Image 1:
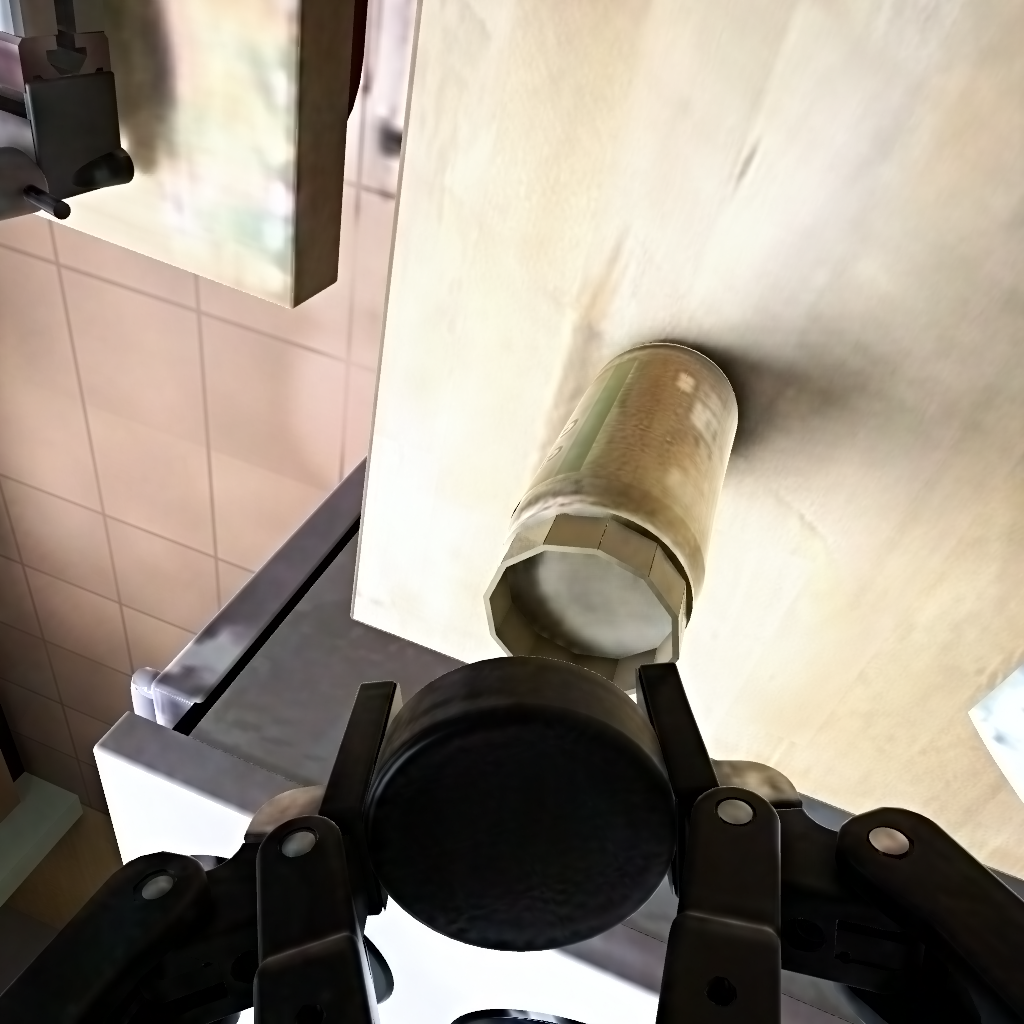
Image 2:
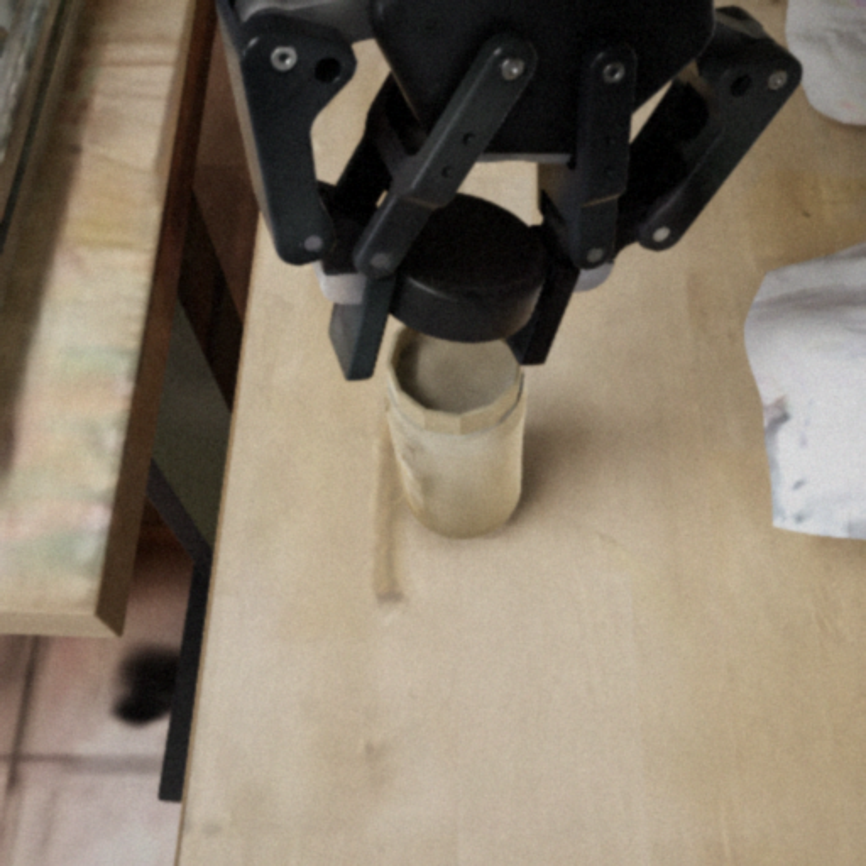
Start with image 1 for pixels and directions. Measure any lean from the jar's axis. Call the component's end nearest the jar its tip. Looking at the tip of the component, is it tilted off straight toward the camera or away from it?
Away
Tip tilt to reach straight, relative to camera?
18° toward the camera.
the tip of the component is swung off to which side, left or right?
left
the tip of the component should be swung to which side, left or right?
right
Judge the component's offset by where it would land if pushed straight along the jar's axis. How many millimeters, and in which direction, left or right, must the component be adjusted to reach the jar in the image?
1 mm, right
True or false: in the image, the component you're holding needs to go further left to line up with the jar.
False
